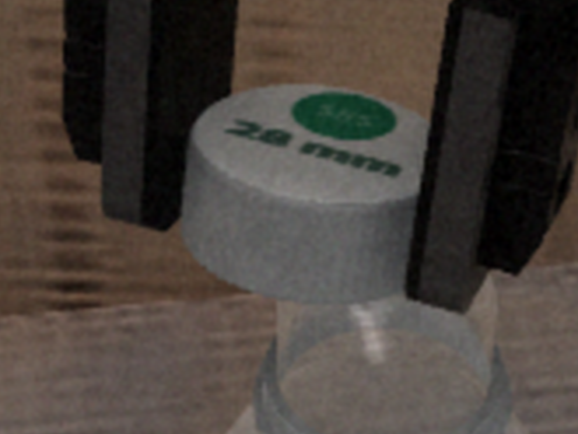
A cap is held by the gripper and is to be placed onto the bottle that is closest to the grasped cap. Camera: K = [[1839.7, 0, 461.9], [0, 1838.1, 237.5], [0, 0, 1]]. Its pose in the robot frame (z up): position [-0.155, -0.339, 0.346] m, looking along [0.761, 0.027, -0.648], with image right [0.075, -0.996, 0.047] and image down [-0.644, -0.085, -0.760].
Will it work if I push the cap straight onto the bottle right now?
Not yet. Tilt the cap's top 5° left and 11° to the near side, pivoting on its lower end. Shift the cap 9.0 mm right and 5.2 mm to the near side. Then guide it straight on.

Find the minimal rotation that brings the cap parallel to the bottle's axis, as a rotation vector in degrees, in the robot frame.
[-4, -11, 0]

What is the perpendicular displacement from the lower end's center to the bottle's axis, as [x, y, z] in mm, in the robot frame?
[-4.1, -9.6, 0.0]

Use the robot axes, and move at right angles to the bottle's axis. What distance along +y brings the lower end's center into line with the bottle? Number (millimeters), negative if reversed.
-9.6
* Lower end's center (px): (311, 236)
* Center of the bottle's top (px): (387, 296)
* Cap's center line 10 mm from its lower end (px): (319, 162)
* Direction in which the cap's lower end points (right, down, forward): [-0.13, 0.86, 0.49]
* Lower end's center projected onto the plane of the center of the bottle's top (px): (312, 266)
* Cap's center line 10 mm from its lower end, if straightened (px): (311, 170)
